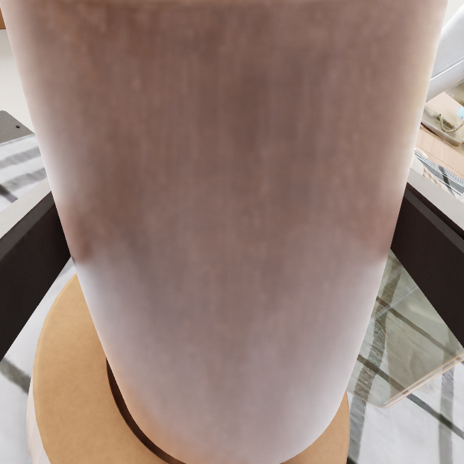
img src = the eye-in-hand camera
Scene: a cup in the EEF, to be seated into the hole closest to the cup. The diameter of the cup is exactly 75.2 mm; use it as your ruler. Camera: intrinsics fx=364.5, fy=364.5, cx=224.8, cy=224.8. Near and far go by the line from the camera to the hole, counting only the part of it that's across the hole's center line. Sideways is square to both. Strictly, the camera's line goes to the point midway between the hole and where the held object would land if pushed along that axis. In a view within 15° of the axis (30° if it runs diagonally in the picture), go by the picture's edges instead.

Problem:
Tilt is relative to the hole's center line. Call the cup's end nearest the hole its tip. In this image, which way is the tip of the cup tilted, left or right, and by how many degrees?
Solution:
Right, 20 degrees
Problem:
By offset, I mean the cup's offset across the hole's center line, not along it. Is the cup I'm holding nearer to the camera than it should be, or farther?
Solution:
It's nearer than it should be.
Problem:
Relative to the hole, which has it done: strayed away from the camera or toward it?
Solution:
toward
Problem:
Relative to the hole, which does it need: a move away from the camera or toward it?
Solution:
away
